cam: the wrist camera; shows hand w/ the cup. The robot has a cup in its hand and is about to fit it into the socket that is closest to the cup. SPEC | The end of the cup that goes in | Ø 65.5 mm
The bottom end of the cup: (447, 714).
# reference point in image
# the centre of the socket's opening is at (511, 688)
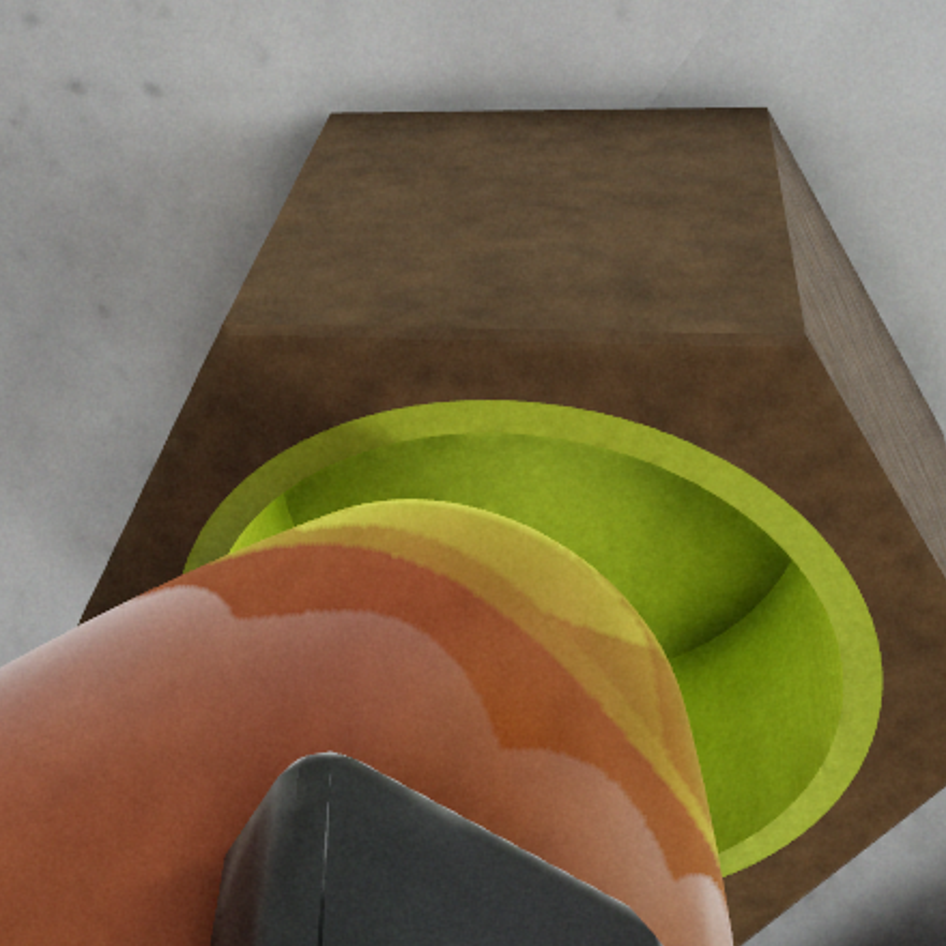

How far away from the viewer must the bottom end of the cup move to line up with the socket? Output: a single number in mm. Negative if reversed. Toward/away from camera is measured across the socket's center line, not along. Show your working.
Leading end at (447, 714), socket at (511, 688)
Gap along the axis ≈ 10.8 mm
Pushed straight in, it lands at (460, 640)
Its miss has a component of 39.1 px toward the viewer
Scale that way ≈ 6.41 px/mm
Offset = 39.1 / 6.41 = 6.1 mm
=> +6.1
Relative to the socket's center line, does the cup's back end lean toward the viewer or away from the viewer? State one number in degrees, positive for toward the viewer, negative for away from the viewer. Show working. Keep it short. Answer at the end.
Leading end at (447, 714)
10 mm back along its center line: (416, 771)
If it were straight, that would be at (434, 791)
The difference has a component of 13.8 px toward the viewer
At about 6.76 px/mm, that's 13.8 / 6.76 = 2.0 mm
Its back end leans asin(2.0 / 10) = 12° that way, so its leading end points away from the viewer
=> +12
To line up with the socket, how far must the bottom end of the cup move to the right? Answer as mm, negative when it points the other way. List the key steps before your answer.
Leading end at (447, 714), socket at (511, 688)
Gap along the axis ≈ 10.8 mm
Pushed straight in, it lands at (460, 640)
Its miss has a component of 57.3 px to the left
Scale that way ≈ 9.15 px/mm
Offset = 57.3 / 9.15 = 6.3 mm
=> +6.3
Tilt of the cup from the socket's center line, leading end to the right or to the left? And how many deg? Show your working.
Leading end at (447, 714)
10 mm back along its center line: (416, 771)
If it were straight, that would be at (434, 791)
The difference has a component of 19.9 px to the left
At about 10.43 px/mm, that's 19.9 / 10.43 = 1.9 mm
Its back end leans asin(1.9 / 10) = 11° that way, so its leading end points to the right
=> Right, 11°
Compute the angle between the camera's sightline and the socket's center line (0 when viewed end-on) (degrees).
47°
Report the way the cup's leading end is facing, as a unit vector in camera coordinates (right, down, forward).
[0.36, -0.36, 0.86]
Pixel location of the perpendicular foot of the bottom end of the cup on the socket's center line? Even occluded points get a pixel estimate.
(501, 763)
